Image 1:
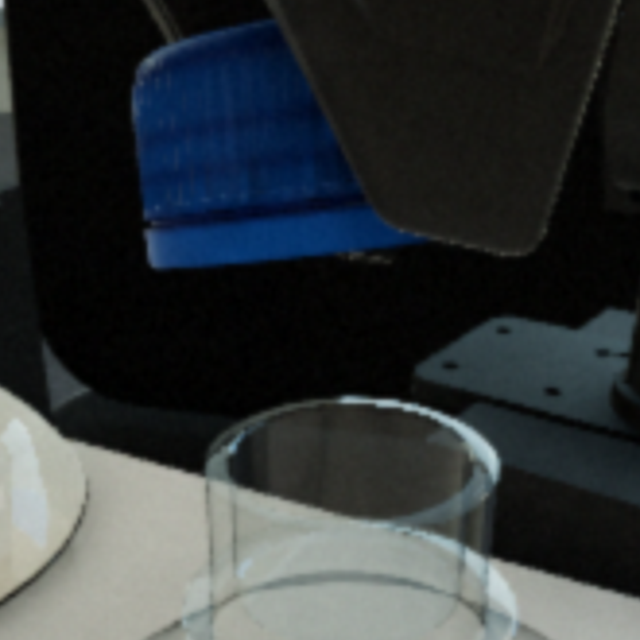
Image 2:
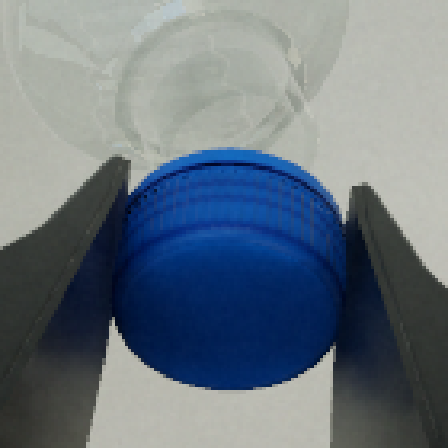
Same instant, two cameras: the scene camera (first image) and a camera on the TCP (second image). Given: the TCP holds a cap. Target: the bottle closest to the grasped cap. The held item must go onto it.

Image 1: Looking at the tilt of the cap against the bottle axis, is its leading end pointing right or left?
Right

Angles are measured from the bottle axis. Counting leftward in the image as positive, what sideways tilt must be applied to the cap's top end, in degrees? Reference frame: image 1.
-5.2°

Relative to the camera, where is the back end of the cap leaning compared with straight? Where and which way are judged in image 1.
Away from the camera

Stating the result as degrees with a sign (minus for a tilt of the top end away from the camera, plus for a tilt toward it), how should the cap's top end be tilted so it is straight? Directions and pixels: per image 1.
+16.1°

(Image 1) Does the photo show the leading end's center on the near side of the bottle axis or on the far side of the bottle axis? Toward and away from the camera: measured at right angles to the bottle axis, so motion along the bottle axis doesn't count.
Far side

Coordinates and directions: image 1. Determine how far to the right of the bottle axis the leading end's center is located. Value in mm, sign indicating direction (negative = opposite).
-1.7
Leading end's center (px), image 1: (332, 245)
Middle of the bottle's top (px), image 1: (349, 457)
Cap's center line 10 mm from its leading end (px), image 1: (323, 123)
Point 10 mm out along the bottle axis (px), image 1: (350, 355)
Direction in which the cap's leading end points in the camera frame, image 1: [0.11, 0.95, 0.28]
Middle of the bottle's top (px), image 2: (237, 155)
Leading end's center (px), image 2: (232, 236)
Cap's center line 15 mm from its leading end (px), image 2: (227, 312)
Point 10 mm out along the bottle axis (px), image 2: (254, 196)
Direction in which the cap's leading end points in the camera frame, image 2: [0.06, -0.52, 0.85]
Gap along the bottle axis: 18.0 mm
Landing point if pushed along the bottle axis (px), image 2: (202, 159)
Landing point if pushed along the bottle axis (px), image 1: (331, 430)
